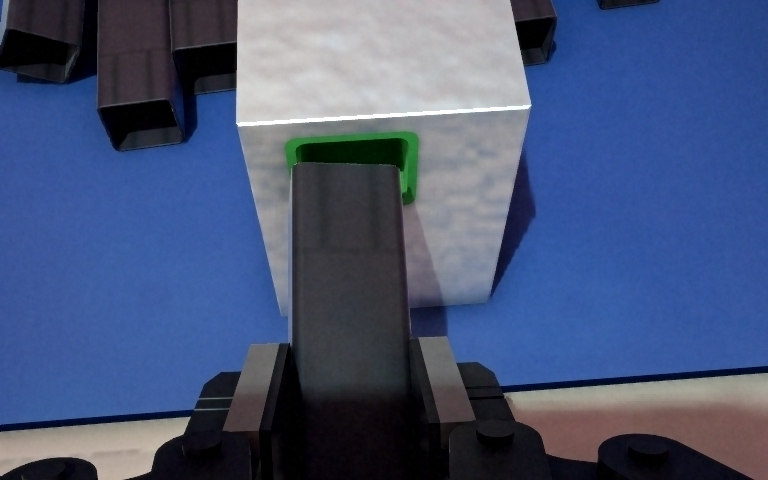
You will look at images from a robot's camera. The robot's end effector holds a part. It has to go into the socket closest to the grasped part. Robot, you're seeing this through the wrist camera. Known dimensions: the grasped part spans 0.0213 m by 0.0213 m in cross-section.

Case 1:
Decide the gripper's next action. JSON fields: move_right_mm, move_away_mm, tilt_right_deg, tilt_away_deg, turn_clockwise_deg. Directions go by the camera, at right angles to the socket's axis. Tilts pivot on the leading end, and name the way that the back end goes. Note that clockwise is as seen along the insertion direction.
{"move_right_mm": 2.5, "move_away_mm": -0.3, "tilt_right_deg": 1, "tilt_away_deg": -3, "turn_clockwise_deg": -8}

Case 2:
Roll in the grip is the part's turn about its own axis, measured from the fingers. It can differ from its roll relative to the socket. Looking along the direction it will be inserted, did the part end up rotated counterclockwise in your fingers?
No

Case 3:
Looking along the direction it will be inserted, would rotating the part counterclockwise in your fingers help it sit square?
Yes

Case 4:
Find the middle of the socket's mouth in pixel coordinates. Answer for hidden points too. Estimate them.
[353, 173]

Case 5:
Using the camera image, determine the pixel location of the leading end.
[342, 191]

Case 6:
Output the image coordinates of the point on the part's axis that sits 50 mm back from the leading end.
[350, 433]

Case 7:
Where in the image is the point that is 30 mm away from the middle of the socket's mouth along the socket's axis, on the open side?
[362, 304]

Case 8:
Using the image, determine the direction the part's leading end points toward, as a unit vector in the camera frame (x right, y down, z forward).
[-0.05, -0.89, 0.46]

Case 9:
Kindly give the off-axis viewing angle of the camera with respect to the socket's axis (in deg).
54.8 degrees

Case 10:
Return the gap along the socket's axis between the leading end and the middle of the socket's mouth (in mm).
3.9 mm

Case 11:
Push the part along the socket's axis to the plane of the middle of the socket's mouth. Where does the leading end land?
[341, 175]
